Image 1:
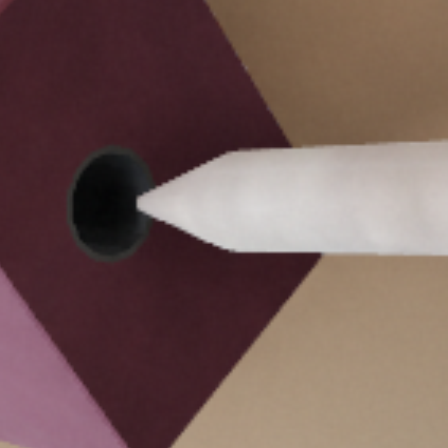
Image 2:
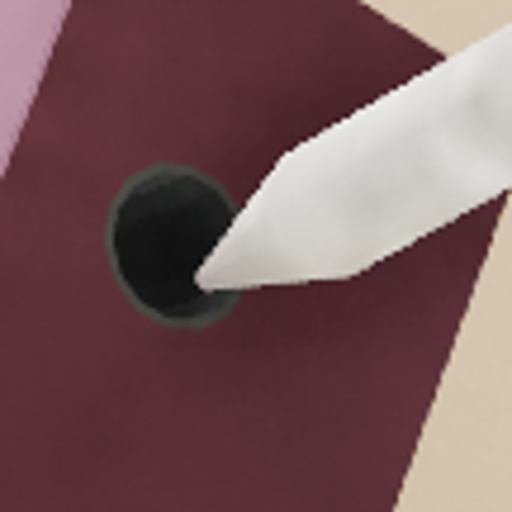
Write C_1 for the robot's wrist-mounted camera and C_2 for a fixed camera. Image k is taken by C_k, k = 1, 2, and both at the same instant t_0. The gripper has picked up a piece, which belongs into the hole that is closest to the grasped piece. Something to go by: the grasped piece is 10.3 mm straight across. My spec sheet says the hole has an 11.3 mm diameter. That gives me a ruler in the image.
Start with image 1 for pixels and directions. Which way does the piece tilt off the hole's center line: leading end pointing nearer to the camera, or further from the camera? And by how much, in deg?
Further, 6.2 degrees
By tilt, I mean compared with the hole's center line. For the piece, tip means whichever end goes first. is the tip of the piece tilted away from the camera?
yes
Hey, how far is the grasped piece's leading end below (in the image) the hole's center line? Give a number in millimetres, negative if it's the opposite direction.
-0.4
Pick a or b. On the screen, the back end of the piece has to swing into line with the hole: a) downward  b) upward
a
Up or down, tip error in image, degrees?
Down 4.5°
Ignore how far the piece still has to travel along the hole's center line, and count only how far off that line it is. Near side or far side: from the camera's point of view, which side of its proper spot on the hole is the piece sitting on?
Far side
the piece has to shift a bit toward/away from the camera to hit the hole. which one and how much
toward, 3.1 mm
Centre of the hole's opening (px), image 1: [112, 204]
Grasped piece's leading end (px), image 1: [139, 203]
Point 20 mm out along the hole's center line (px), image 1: [242, 219]
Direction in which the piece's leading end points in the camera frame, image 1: [-0.56, 0.02, 0.83]
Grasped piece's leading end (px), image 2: [201, 282]
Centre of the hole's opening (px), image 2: [178, 246]
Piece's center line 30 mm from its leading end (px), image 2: [427, 153]
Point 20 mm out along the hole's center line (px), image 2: [319, 192]
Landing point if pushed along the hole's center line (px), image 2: [195, 284]
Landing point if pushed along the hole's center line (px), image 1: [134, 202]
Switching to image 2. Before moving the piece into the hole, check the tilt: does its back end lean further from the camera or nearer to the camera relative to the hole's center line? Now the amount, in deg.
Further, 5.0 degrees
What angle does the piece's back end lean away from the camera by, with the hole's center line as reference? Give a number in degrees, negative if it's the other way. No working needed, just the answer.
+5.0
